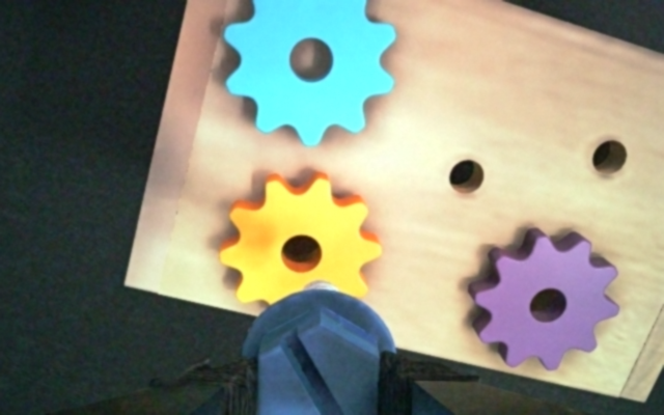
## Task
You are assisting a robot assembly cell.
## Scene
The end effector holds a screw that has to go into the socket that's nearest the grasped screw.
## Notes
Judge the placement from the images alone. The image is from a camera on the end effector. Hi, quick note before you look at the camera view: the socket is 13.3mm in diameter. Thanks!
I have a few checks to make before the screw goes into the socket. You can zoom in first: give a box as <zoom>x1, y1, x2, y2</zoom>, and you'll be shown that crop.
<zoom>230, 170, 450, 390</zoom>
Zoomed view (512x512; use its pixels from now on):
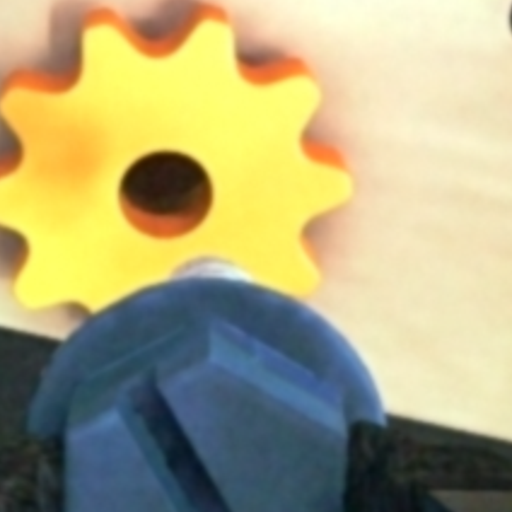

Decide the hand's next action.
Tilt the screw's back end 3 degrees to the right and 8 degrees away from the viewer, pivoting on its leading end. Move the screw 3 mm to the left and 3 mm toward the viewer. Then slide it straight in.
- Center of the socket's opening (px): (165, 195)
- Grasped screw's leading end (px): (204, 297)
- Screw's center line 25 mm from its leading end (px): (202, 369)
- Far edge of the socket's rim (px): (171, 238)
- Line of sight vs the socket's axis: 22 degrees
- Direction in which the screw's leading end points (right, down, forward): [-0.01, -0.17, 0.99]
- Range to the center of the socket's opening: 21.2 cm
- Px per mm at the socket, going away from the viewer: 6.5
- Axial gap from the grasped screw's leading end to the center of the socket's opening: 29 mm
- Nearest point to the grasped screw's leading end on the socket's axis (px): (174, 282)
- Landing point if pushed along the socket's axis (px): (191, 208)
